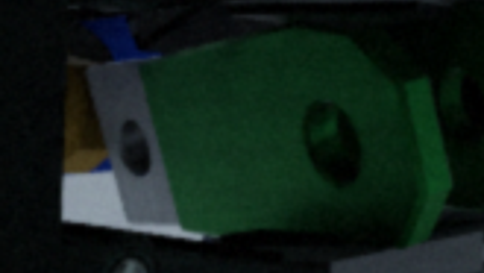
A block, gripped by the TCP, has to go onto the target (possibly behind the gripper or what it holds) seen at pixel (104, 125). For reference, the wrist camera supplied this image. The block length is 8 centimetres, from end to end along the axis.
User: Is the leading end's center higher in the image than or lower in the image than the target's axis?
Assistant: higher
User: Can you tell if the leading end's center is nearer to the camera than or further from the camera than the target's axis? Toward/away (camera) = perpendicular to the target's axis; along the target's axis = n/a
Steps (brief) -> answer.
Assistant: Leading end at (170, 132), target at (104, 125)
Gap along the axis ≈ 7.1 mm
Pushed straight on, it lands at (139, 123)
Its miss has a component of 30.8 px further from the camera
Scale that way ≈ 5.7 px/mm
Offset = 30.8 / 5.7 = 5.4 mm
=> further
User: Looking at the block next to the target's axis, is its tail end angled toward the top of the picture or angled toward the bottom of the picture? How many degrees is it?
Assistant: up, 9°
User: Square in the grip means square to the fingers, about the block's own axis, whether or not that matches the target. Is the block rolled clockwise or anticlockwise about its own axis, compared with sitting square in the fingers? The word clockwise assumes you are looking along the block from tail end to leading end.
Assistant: anticlockwise
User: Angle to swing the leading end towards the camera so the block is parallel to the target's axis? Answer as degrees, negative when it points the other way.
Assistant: 18
